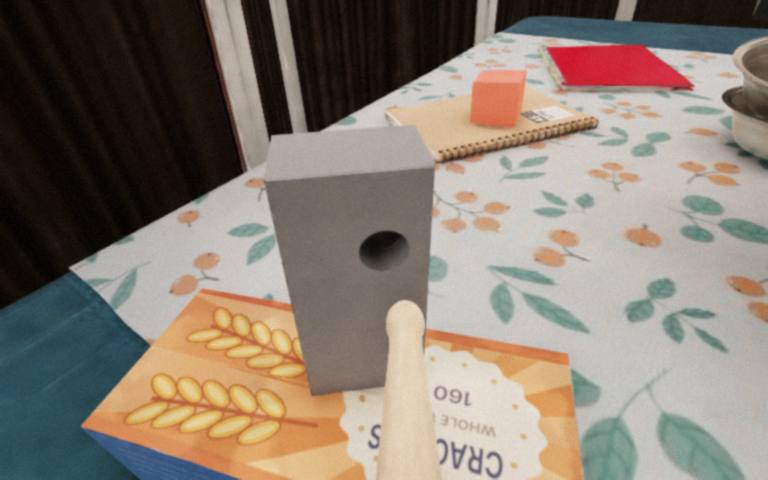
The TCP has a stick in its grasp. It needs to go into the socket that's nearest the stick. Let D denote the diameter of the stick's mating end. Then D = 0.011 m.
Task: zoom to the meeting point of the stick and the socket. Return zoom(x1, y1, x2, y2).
zoom(270, 190, 510, 430)
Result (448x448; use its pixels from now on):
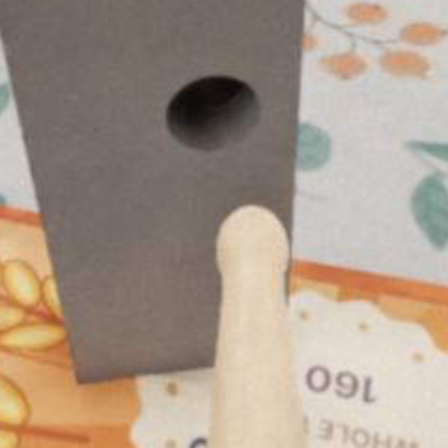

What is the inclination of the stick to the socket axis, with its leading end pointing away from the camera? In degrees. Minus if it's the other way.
-6.0

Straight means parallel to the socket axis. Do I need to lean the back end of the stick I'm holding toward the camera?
Yes.

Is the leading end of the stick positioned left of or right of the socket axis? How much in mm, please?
2.6 mm right

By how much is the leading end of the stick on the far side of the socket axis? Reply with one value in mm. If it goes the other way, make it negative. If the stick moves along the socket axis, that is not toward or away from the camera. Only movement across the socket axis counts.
6.0

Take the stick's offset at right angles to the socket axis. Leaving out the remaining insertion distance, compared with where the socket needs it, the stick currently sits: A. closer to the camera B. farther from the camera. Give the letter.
B

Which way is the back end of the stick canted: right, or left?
It's canted left.

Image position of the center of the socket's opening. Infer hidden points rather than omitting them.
(213, 114)

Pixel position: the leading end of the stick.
(251, 211)

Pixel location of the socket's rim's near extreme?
(204, 77)

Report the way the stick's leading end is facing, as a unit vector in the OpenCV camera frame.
[0.02, -0.70, 0.71]

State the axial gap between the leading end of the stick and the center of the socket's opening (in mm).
18.5

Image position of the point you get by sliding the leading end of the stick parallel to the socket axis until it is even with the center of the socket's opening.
(233, 137)
